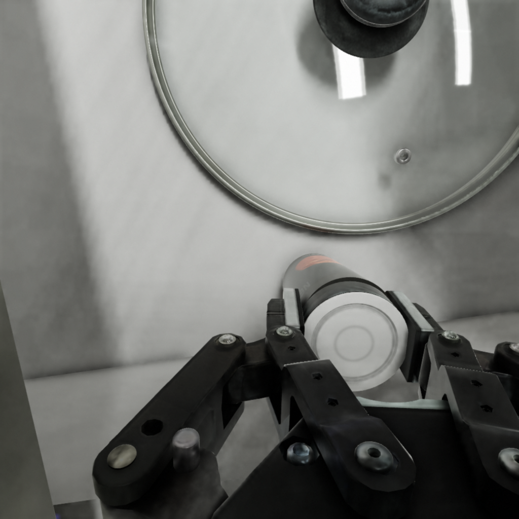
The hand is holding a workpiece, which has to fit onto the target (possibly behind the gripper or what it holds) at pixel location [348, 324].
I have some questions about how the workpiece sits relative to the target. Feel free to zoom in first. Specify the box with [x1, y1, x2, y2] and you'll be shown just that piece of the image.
[240, 170, 460, 390]
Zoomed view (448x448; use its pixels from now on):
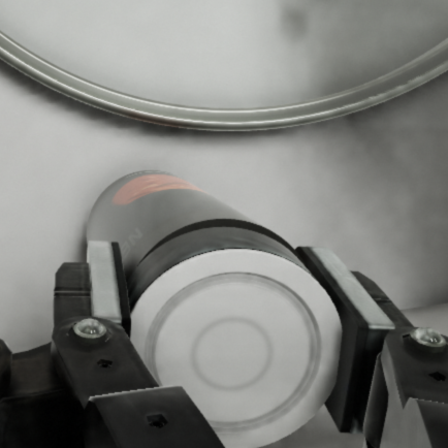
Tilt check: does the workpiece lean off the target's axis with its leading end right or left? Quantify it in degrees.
2 degrees right
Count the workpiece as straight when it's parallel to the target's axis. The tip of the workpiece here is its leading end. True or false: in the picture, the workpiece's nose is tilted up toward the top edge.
True
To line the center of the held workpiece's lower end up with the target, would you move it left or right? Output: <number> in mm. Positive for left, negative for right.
-1.7
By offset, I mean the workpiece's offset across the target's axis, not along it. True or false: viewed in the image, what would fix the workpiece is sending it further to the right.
True
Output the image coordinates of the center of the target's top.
(220, 315)
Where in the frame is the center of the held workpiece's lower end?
(217, 323)
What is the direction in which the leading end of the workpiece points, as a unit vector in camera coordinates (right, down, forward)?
[0.02, -0.25, 0.97]
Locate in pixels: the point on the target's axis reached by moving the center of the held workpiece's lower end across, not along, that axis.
(225, 322)
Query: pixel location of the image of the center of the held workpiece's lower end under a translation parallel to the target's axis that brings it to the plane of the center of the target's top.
(212, 317)
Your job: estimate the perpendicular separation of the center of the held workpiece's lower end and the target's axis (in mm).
1.7
